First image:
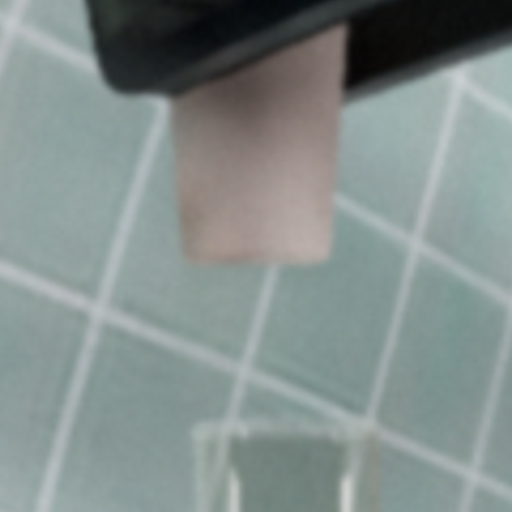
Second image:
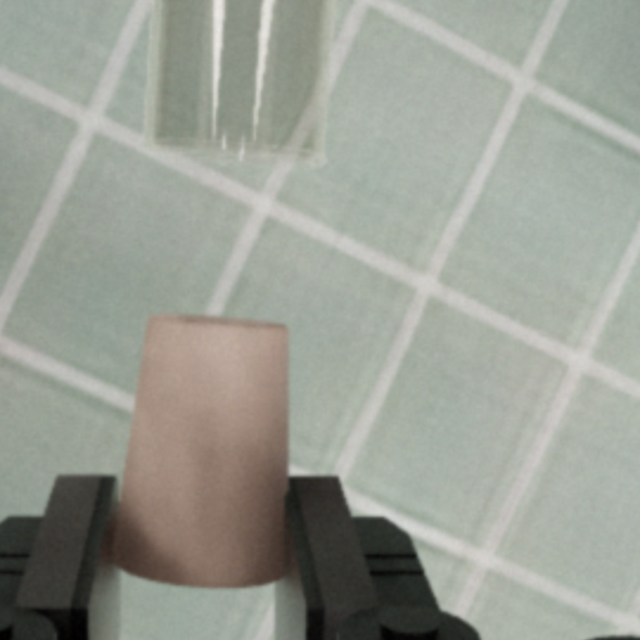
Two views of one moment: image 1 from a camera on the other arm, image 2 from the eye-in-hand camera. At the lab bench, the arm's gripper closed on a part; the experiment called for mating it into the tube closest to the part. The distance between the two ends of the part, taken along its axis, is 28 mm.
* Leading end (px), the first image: (256, 261)
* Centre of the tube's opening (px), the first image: (286, 422)
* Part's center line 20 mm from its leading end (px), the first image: (254, 76)
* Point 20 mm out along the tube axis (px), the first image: (281, 230)
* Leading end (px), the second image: (218, 319)
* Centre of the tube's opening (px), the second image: (232, 160)
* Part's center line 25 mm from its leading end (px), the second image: (201, 545)
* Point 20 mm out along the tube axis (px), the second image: (219, 350)
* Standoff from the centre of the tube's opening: 17.0 mm
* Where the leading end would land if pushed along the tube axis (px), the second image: (229, 162)
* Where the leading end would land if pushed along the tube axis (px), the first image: (260, 421)

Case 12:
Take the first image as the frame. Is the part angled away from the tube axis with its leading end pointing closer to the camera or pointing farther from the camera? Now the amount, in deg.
0 deg

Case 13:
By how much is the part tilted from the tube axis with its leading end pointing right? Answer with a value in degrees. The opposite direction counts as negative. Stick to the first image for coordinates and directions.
-1

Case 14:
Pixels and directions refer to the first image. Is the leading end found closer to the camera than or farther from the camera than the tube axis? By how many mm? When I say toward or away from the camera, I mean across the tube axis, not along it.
Farther, 2.7 mm

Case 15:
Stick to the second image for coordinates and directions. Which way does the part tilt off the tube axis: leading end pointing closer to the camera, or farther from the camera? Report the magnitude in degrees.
Farther, 1 deg
